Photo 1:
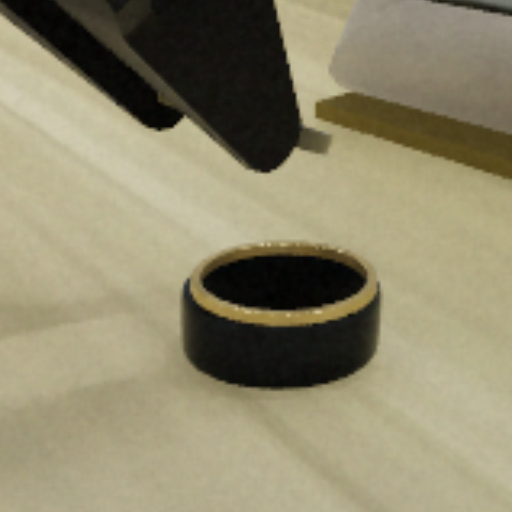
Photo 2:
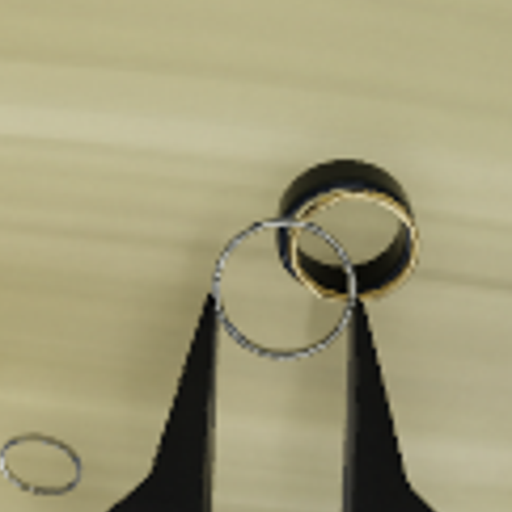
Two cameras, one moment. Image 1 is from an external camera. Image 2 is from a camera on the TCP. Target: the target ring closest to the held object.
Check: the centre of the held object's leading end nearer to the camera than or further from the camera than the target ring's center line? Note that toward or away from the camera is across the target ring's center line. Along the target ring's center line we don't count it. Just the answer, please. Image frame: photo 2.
nearer

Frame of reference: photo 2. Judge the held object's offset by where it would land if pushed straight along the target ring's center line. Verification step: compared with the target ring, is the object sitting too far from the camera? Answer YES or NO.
NO

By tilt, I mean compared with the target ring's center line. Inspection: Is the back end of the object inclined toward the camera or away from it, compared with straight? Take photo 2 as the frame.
The back end is inclined 25° toward the camera.

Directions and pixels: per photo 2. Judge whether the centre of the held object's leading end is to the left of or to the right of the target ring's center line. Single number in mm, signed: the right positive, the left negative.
-11.3

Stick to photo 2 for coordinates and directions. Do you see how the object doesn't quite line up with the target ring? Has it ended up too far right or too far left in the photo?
It's ended up too far left.
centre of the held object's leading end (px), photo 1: [241, 128]
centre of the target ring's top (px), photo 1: [283, 273]
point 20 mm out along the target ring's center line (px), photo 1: [286, 103]
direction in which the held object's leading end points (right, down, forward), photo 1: [-0.29, 0.90, 0.33]
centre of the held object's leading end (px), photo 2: [284, 287]
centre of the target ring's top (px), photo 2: [355, 251]
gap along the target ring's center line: 14.0 mm
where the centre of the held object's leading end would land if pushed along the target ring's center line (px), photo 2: [284, 237]
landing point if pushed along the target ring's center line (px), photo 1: [241, 240]
